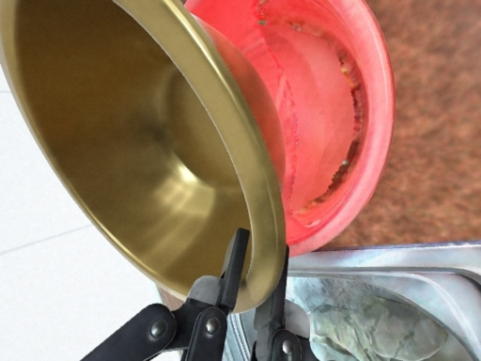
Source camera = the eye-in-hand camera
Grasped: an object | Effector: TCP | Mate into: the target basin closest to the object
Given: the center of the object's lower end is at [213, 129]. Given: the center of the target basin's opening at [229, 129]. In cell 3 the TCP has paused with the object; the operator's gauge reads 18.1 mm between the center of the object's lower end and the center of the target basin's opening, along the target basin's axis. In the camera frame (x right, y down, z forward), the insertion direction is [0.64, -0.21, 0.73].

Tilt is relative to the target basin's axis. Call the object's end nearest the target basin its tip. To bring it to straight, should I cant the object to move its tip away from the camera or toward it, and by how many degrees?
Tip toward the camera, 5°
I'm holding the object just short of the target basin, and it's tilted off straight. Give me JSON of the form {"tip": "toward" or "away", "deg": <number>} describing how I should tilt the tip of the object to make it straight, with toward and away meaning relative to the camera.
{"tip": "toward", "deg": 5}
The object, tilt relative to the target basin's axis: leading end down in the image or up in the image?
up
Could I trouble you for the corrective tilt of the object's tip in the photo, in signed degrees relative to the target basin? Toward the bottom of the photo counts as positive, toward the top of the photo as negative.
+16°
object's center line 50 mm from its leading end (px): [166, 154]
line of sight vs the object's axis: 45°
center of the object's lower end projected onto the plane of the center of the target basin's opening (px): [228, 128]
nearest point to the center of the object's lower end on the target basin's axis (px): [214, 130]
